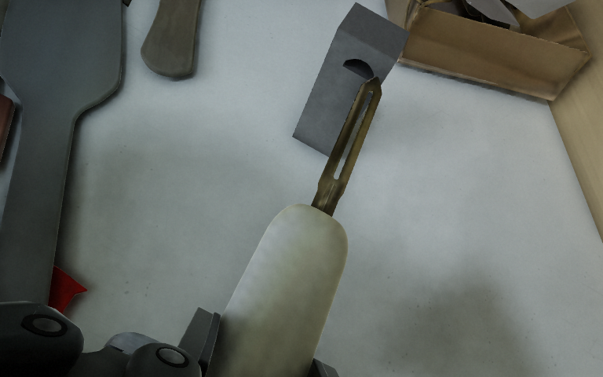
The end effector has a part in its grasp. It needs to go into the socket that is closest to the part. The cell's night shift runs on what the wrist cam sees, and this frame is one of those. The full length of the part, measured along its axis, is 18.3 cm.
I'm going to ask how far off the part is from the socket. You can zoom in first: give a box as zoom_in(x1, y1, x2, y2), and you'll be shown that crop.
zoom_in(320, 20, 460, 160)
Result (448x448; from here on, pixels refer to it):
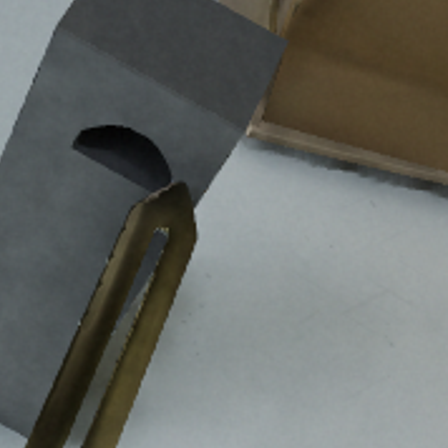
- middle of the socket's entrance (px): (127, 153)
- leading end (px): (182, 183)
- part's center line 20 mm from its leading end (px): (135, 291)
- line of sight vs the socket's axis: 37°
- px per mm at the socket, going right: 7.5
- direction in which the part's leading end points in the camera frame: [0.39, -0.82, 0.43]
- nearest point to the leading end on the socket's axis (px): (125, 158)
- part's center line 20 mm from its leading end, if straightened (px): (135, 276)
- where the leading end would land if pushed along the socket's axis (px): (185, 178)
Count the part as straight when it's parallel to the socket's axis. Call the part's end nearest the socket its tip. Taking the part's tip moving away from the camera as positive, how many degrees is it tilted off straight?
-7°
